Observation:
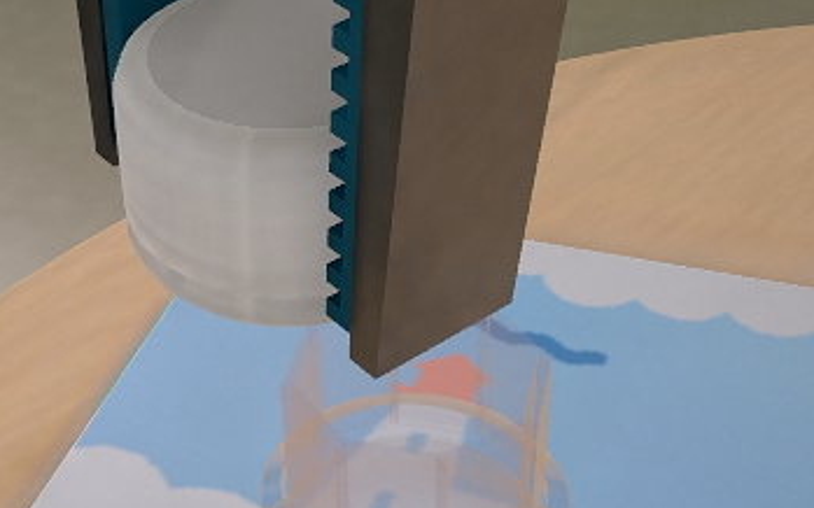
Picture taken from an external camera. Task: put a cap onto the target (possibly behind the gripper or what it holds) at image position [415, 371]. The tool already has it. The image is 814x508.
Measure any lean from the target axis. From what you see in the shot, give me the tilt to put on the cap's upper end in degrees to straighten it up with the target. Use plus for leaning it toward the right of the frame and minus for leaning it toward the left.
-2°
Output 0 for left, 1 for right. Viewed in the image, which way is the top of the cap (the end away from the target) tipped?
1
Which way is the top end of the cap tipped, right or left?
It's tipped right.
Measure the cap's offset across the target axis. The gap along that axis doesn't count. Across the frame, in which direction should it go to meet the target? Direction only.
right
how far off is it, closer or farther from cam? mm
farther, 7.7 mm
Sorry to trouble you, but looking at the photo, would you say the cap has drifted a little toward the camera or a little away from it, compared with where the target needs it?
away
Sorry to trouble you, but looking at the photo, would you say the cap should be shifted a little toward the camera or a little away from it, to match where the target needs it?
toward
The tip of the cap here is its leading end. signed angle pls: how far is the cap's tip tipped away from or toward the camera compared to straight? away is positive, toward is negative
+5°
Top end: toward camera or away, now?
toward
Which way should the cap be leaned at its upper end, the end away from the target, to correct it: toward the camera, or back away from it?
Back away from it
